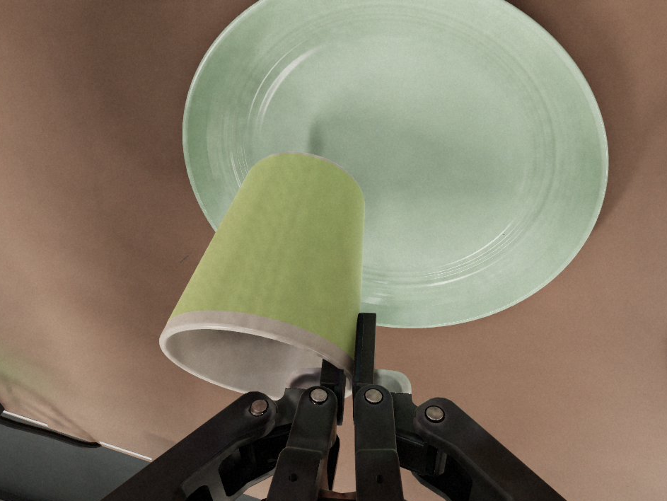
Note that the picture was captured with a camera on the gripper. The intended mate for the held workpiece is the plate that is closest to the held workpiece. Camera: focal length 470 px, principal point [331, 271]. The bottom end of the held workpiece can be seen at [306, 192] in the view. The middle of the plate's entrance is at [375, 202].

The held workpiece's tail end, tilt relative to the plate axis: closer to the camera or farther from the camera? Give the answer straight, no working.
Farther

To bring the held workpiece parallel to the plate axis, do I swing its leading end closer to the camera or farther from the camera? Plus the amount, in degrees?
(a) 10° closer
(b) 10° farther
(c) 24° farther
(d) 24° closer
b

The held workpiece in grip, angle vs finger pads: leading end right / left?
Right

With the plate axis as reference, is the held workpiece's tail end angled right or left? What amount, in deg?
5° right

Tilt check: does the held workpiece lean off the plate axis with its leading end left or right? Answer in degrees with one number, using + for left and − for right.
5
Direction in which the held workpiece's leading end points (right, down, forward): [0.18, -0.84, 0.51]
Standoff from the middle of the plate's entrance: 8.9 mm
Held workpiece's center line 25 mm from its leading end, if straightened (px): [291, 226]
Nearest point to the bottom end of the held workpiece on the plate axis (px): [372, 214]
